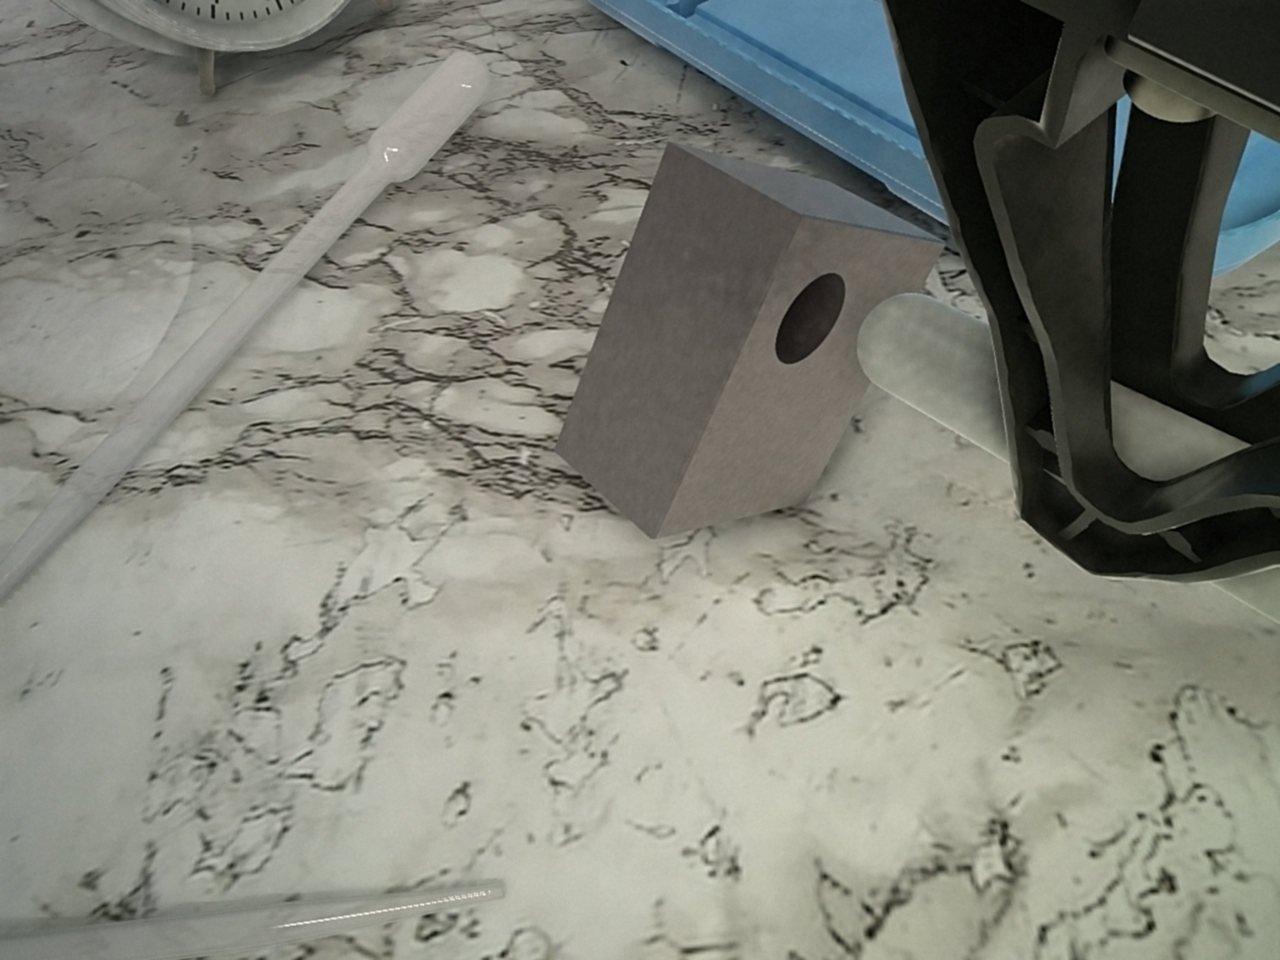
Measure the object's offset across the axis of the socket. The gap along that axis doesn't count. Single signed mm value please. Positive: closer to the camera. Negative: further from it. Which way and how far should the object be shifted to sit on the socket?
-1.9

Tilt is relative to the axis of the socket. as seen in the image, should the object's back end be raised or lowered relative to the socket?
it should be lowered.

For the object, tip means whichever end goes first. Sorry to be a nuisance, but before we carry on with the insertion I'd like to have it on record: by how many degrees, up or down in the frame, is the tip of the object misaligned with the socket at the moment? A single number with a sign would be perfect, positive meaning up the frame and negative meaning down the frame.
-3.1°

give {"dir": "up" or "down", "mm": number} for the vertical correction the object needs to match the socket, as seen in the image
{"dir": "down", "mm": 3.8}

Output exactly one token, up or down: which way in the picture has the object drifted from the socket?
up
